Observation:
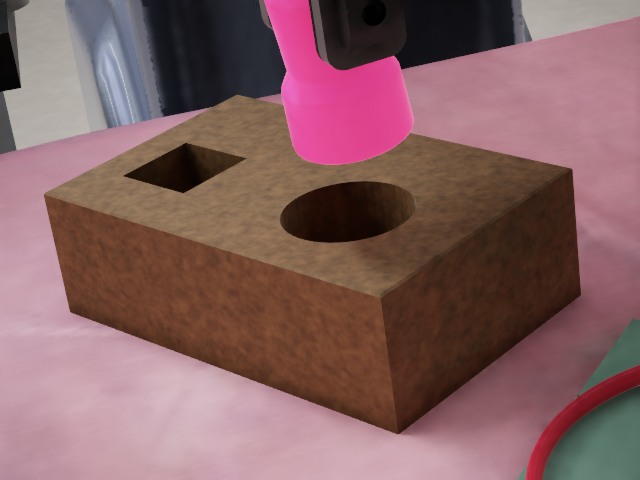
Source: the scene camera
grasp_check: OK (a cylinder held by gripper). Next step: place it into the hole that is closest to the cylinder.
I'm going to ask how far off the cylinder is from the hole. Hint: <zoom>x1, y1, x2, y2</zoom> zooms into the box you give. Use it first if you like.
<zoom>230, 70, 530, 370</zoom>
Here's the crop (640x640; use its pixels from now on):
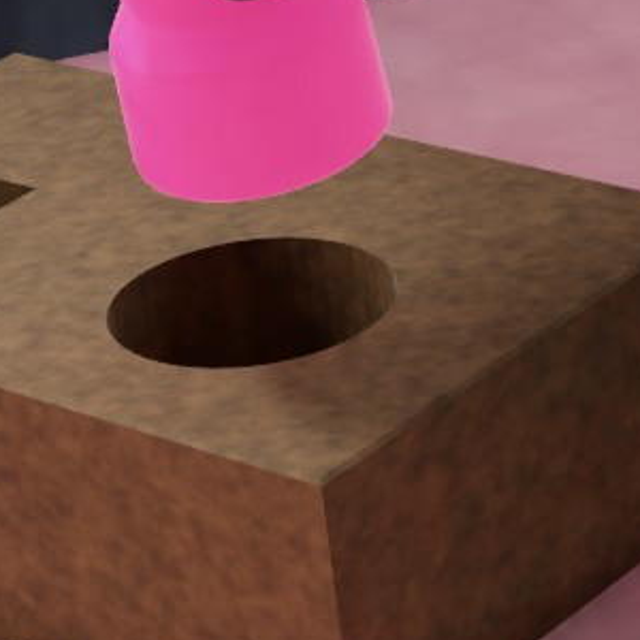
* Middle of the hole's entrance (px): (251, 300)
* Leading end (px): (266, 145)
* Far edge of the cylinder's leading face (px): (258, 93)
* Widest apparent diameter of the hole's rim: 293 px
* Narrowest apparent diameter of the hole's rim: 126 px
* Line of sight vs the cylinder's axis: 65°
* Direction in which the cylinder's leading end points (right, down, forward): [0.22, 0.86, 0.47]
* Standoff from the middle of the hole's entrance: 2.81 cm
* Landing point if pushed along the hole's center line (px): (292, 345)
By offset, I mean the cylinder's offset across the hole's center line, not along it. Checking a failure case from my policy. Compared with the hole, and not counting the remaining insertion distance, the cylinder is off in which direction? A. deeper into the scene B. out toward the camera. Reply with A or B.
B
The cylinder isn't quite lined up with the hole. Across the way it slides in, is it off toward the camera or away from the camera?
toward
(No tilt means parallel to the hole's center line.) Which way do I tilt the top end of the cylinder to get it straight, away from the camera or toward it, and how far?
Away from the camera, 2 degrees
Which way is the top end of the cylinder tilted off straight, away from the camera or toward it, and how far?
Toward the camera, 2 degrees
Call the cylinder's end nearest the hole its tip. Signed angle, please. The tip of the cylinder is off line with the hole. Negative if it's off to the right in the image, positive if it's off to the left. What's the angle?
-6°
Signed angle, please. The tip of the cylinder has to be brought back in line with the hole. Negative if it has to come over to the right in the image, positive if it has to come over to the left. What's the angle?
6°
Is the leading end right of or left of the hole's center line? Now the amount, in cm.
Right, 0.45 cm
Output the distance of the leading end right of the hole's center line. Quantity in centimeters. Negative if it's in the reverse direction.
0.45
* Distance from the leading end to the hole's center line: 1.56 cm
